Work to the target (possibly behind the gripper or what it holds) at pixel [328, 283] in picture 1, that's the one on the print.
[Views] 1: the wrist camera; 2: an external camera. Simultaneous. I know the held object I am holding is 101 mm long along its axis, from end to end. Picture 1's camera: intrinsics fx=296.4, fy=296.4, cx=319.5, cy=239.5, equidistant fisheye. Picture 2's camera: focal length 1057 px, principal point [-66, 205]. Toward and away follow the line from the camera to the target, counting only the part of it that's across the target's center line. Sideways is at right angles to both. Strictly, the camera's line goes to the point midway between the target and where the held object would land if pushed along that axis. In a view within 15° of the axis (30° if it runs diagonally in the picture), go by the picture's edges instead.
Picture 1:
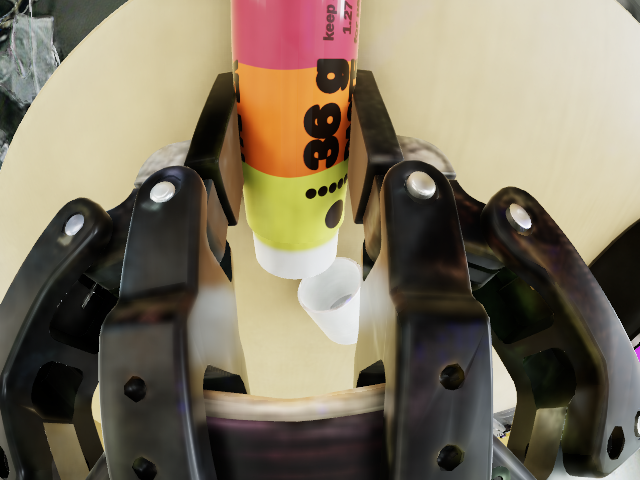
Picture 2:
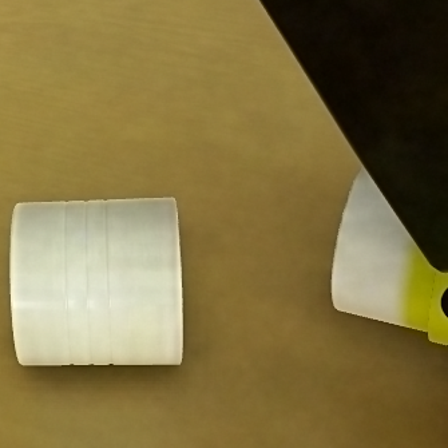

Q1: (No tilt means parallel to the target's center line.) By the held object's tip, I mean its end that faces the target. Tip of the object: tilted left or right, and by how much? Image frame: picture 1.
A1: Left by 24°
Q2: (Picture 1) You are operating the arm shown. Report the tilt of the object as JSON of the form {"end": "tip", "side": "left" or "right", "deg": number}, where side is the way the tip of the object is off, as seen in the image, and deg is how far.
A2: {"end": "tip", "side": "left", "deg": 24}
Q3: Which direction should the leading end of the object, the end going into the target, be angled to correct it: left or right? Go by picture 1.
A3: right
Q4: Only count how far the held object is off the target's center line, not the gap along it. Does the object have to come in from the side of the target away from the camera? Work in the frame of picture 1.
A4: No
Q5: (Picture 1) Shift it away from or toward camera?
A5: Away
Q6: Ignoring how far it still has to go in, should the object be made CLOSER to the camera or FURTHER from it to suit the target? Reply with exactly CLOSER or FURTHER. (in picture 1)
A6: FURTHER
